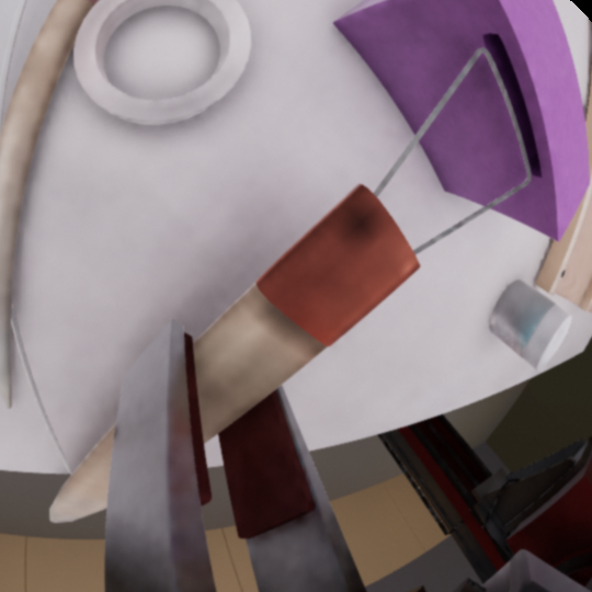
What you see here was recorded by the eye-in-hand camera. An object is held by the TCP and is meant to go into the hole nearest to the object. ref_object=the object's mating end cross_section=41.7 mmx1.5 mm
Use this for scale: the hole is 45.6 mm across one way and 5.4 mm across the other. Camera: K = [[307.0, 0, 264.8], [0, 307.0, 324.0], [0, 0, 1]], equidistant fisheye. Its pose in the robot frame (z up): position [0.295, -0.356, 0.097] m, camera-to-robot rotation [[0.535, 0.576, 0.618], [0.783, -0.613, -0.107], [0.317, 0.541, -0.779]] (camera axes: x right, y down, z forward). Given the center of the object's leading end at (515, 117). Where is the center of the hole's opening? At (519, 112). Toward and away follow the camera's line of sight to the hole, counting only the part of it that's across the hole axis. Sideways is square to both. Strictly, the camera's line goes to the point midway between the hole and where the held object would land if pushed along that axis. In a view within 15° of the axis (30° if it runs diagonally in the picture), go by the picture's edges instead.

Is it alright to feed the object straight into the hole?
No. Swing the object's back end 7° right and 3° toward the camera, pivoting on its leading end. Turn it 3° clockwise, as seen from its back end. Then push it straight in.
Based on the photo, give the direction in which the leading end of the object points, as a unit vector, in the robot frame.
[-0.18, 0.98, 0.12]
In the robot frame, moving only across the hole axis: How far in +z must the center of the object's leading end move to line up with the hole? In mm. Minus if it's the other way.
0.3
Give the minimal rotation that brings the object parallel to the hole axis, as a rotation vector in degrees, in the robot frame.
[-7, -2, 2]
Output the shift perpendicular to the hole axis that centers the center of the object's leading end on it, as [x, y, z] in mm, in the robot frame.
[-0.1, 0.0, 0.3]
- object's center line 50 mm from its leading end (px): (389, 234)
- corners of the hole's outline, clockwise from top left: (479, 33), (498, 32), (542, 178), (528, 173)
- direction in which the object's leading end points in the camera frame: [0.70, -0.64, -0.31]
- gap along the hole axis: 2.8 mm
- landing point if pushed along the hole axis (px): (518, 112)
